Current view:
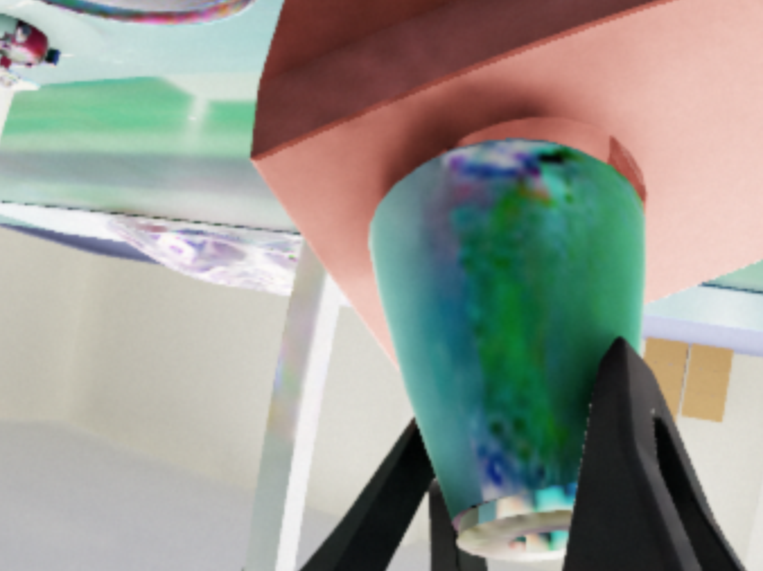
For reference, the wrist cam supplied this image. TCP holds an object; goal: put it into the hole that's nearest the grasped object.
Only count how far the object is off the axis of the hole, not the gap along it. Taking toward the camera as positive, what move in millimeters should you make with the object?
-9.4 mm
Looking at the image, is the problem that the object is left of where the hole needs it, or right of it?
It's left of it.
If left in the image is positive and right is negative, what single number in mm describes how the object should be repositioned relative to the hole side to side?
-3.7 mm
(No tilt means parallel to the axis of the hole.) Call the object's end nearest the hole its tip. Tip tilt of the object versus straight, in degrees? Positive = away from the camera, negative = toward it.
-7°
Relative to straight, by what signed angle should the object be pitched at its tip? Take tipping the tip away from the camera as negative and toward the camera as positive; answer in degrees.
-7°
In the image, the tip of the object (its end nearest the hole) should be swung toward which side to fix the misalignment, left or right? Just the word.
left
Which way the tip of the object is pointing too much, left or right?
It points too much to the right.
